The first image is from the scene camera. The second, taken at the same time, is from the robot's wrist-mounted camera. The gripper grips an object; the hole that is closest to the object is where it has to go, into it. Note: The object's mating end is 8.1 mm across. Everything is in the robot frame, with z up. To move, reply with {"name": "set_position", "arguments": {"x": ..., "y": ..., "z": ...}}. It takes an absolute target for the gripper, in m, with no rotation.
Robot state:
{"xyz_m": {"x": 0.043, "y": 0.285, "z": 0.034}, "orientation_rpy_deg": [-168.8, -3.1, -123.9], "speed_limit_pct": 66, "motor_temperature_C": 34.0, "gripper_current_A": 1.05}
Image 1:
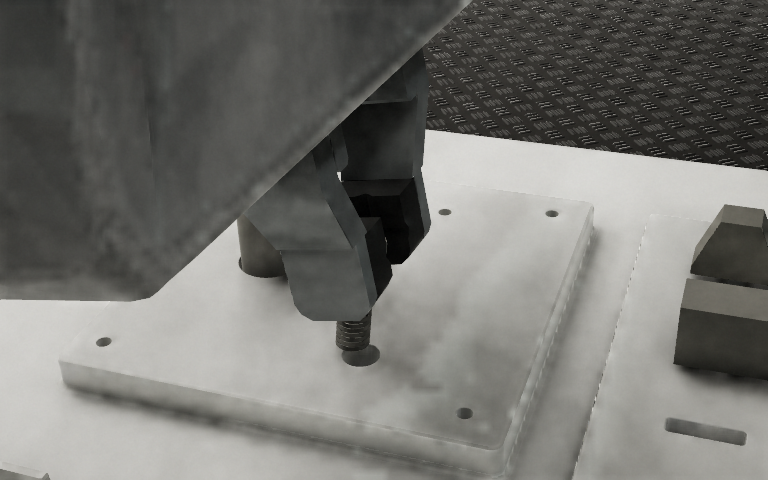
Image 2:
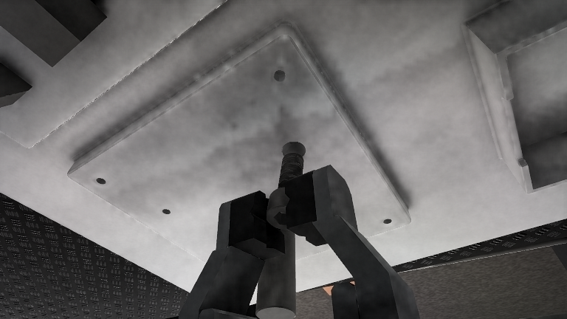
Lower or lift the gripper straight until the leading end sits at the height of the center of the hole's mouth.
{"name": "set_position", "arguments": {"x": 0.043, "y": 0.285, "z": 0.033}}
